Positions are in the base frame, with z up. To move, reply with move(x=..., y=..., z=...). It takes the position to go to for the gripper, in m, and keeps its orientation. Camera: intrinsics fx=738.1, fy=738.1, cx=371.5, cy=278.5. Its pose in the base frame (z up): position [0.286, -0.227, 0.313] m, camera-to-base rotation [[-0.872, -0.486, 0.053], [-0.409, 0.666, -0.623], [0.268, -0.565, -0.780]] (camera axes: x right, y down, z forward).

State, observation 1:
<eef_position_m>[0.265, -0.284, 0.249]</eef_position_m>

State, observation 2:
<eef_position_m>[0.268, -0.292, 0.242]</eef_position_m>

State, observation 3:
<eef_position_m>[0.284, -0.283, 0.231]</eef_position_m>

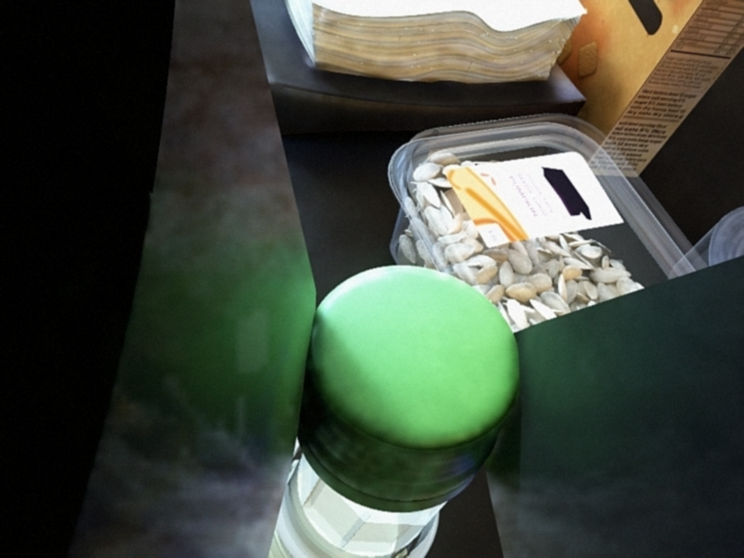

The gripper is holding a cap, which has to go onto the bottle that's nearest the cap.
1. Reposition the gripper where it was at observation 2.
move(x=0.268, y=-0.292, z=0.242)
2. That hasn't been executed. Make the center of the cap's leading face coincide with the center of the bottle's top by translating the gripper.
move(x=0.282, y=-0.281, z=0.227)
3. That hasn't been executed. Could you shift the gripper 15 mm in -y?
move(x=0.284, y=-0.298, z=0.231)
